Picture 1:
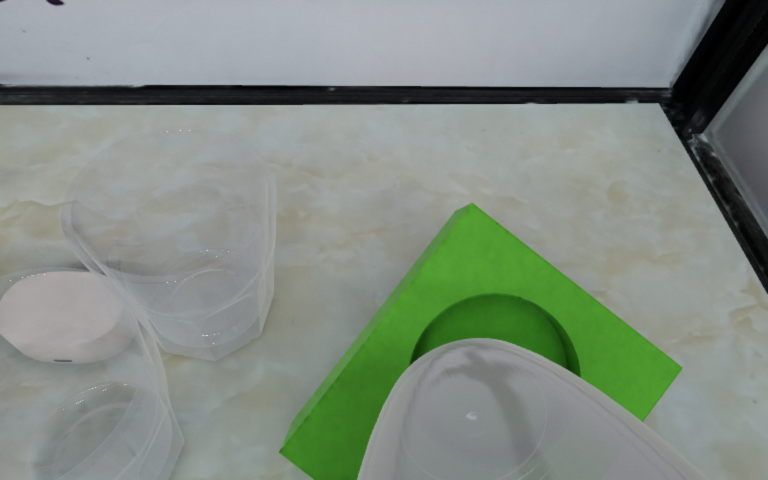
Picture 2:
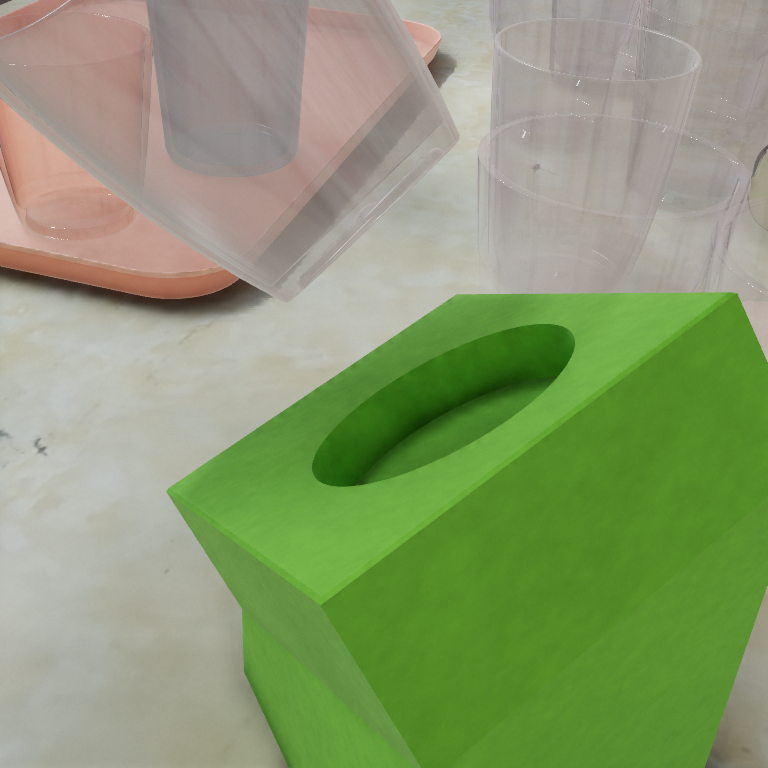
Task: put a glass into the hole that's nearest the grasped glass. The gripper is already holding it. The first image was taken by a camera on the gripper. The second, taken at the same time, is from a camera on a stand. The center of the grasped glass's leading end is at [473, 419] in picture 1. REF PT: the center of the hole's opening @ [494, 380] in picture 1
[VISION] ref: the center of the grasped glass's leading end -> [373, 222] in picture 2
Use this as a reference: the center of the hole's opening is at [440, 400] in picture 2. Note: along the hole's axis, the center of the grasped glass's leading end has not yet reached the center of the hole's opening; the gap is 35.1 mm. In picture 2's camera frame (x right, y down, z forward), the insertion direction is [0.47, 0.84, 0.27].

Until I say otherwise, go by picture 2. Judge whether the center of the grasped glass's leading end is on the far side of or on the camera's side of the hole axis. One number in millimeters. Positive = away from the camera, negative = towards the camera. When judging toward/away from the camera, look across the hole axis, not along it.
13
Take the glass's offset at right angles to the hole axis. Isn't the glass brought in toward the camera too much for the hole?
No
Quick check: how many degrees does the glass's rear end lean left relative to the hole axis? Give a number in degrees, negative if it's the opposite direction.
15
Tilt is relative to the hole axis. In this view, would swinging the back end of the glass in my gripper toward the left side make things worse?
Yes
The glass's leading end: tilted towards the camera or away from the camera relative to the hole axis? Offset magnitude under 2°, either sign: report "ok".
towards
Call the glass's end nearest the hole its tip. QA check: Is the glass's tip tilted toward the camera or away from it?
The tip is tilted 8° toward the camera.
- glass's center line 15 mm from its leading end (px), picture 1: [485, 454]
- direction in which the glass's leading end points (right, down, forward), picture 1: [-0.05, -0.26, 0.96]
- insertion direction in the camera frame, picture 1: [-0.03, 0.03, 1.00]
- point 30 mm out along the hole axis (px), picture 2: [367, 267]
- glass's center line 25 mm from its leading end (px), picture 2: [285, 128]
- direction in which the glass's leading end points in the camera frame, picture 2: [0.69, 0.72, 0.13]
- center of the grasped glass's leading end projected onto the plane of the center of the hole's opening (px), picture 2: [453, 370]
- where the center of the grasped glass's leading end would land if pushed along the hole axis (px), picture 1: [452, 388]
